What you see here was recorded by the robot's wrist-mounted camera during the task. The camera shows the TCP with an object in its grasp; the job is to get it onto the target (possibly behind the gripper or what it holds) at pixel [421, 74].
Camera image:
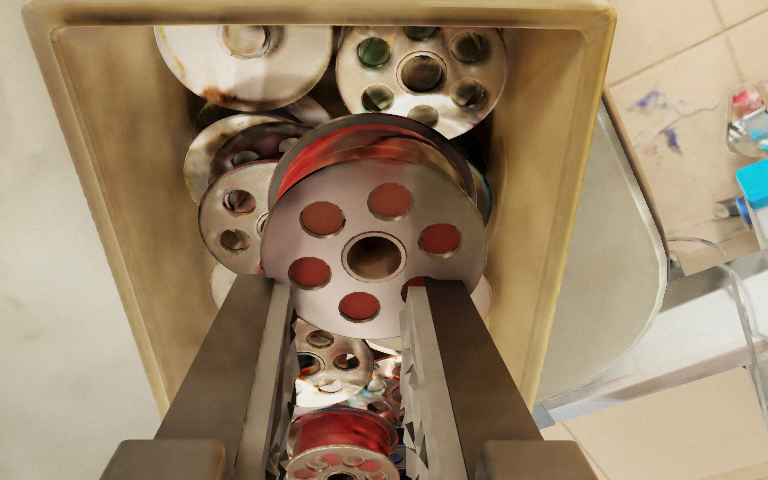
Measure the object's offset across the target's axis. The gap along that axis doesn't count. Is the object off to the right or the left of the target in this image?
The left

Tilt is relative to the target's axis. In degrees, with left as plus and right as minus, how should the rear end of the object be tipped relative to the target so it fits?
+2°

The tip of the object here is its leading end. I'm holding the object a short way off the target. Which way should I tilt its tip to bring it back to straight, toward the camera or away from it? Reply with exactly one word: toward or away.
toward

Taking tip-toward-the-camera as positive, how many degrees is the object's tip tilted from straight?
-5 degrees

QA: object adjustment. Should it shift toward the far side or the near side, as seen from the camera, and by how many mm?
Near side, 2.9 mm
